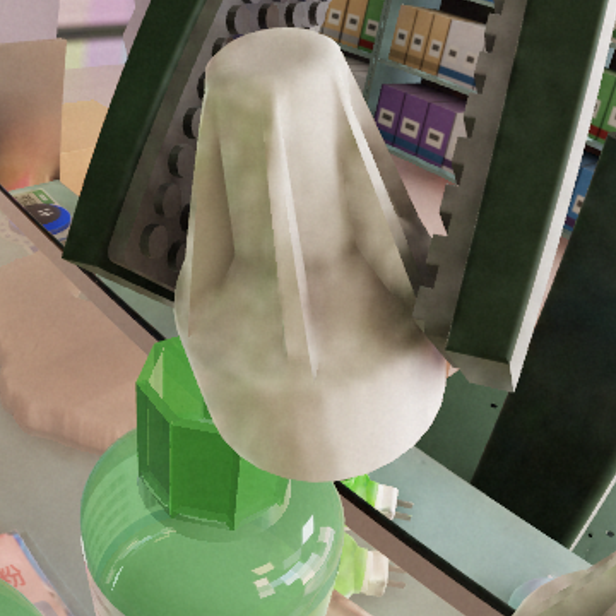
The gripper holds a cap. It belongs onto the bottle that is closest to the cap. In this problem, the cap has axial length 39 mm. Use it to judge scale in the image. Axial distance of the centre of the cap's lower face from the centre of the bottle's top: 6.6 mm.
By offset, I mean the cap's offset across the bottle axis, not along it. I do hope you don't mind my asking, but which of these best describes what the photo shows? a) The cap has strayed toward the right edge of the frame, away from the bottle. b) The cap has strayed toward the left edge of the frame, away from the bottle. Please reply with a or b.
a

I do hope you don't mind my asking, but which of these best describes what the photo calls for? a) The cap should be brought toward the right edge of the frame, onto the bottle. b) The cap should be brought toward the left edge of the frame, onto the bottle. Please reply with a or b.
b

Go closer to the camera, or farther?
Farther.

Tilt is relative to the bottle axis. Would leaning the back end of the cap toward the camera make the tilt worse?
Yes

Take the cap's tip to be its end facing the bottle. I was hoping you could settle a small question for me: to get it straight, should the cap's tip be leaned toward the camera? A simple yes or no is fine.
Yes

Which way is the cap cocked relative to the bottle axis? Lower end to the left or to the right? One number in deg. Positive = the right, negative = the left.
15

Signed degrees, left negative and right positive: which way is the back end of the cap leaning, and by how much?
-15°
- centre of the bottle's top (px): (222, 377)
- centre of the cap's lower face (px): (324, 374)
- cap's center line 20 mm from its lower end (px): (301, 244)
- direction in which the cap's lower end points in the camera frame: [0.01, 0.65, 0.76]
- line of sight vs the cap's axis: 36 degrees
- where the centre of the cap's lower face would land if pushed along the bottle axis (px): (315, 417)
